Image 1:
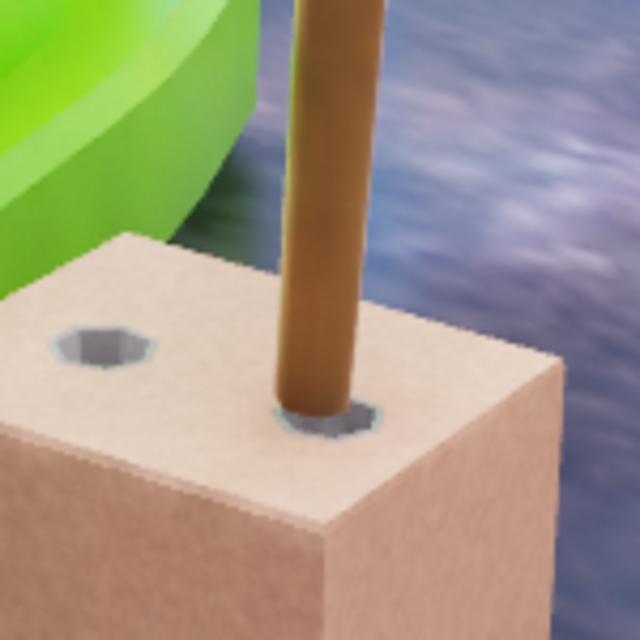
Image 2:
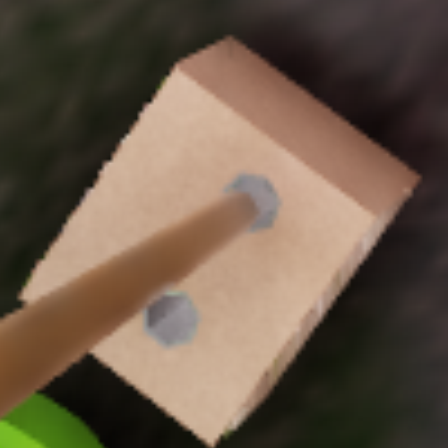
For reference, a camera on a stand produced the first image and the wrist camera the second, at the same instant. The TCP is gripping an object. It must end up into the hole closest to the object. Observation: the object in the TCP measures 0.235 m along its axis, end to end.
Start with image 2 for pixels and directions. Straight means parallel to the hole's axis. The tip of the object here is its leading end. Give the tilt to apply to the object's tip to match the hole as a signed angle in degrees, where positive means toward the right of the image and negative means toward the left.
+2°
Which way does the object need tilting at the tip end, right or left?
Right
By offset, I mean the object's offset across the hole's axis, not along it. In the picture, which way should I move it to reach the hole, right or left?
right
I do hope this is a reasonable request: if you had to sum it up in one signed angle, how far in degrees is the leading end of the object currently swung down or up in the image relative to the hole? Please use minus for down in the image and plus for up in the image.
-3°
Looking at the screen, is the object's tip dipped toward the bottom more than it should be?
Yes
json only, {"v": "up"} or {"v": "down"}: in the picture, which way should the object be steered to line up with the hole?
{"v": "up"}
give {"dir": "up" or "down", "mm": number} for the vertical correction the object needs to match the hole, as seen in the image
{"dir": "up", "mm": 0.8}
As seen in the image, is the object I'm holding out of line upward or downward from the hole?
downward
